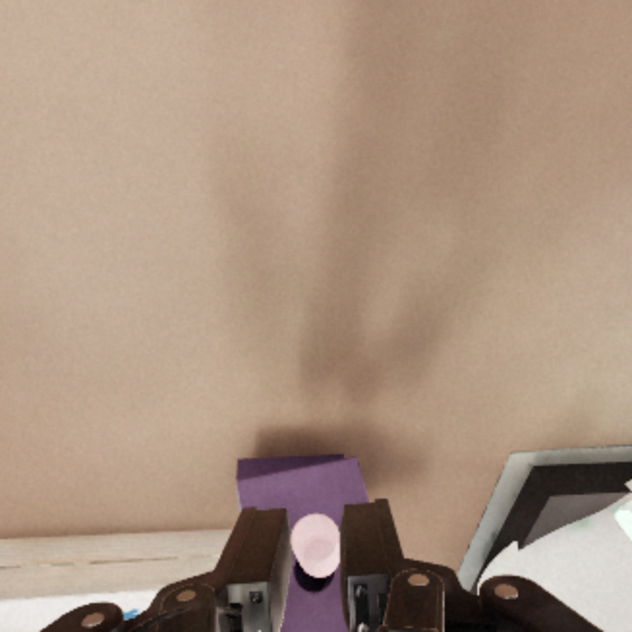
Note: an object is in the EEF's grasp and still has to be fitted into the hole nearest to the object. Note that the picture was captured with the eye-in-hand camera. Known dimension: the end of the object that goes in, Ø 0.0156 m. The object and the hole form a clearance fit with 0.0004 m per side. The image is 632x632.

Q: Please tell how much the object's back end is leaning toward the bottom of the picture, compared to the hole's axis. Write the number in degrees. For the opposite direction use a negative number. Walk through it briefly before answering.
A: Leading end at [319, 555]
30 mm back along its center line: [315, 539]
If it were straight, that would be at [334, 542]
The difference has a component of 2.9 px toward the top of the picture
At about 3.24 px/mm, that's 2.9 / 3.24 = 0.9 mm
Its back end leans asin(0.9 / 30) = 2° that way, so its leading end points toward the bottom of the picture
Final answer: -2
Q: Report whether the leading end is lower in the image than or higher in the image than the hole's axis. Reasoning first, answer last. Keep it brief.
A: Leading end at [319, 555], hole at [314, 570]
Gap along the axis ≈ 20.0 mm
Pushed straight in, it lands at [312, 562]
Its miss has a component of 8.2 px toward the top of the picture
Scale that way ≈ 2.6 px/mm
Offset = 8.2 / 2.6 = 3.2 mm
Final answer: Higher
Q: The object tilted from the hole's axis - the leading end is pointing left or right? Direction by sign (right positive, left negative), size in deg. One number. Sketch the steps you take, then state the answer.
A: Leading end at [319, 555]
30 mm back along its center line: [315, 539]
If it were straight, that would be at [334, 542]
The difference has a component of 18.8 px left
At about 3.09 px/mm, that's 18.8 / 3.09 = 6.1 mm
Its back end leans asin(6.1 / 30) = 12° that way, so its leading end points right
Final answer: 12
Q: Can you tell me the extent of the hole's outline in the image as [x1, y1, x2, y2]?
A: [294, 549, 334, 592]
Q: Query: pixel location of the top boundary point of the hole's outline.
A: [315, 549]
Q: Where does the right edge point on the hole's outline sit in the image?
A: [334, 571]
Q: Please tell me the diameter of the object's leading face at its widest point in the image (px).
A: 43 px
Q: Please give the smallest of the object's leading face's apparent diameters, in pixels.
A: 41 px
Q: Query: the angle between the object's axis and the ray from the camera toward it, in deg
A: 10 degrees
